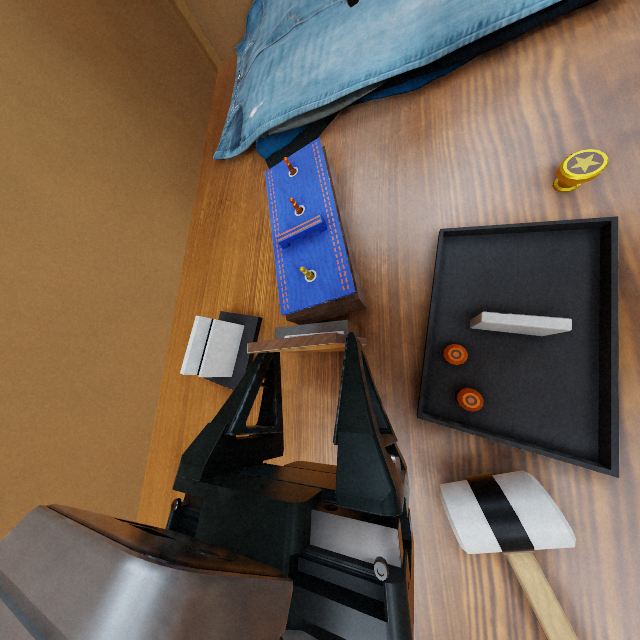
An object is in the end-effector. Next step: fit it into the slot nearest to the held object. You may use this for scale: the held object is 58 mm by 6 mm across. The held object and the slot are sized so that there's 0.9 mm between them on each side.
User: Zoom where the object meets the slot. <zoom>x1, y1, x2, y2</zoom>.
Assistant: <zoom>230, 260, 430, 460</zoom>
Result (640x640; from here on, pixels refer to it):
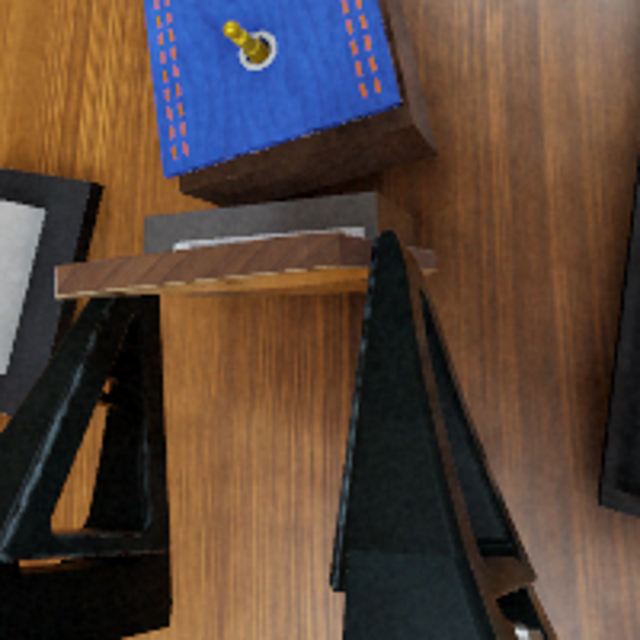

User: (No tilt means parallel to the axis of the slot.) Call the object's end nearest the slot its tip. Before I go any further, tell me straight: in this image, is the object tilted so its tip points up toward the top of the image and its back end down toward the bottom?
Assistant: Yes

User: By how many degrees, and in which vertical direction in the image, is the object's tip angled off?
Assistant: 4° up

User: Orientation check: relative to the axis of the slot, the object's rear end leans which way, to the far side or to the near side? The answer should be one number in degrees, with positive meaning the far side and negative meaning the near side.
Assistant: -2

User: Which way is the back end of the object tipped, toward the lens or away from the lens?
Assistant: Toward the lens

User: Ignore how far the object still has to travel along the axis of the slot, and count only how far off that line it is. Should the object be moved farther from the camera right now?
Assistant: Yes

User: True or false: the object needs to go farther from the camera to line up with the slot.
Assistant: True

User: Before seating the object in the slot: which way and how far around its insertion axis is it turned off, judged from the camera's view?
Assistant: counterclockwise 2°

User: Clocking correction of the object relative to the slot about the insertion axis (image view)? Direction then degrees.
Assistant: CW 2 deg
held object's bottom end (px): [347, 271]
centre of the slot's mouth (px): [263, 248]
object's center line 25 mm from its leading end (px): [321, 271]
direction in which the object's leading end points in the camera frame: [0.38, 0.12, 0.92]
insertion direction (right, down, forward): [0.40, 0.19, 0.90]
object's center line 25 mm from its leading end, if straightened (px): [319, 264]
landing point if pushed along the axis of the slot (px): [349, 272]
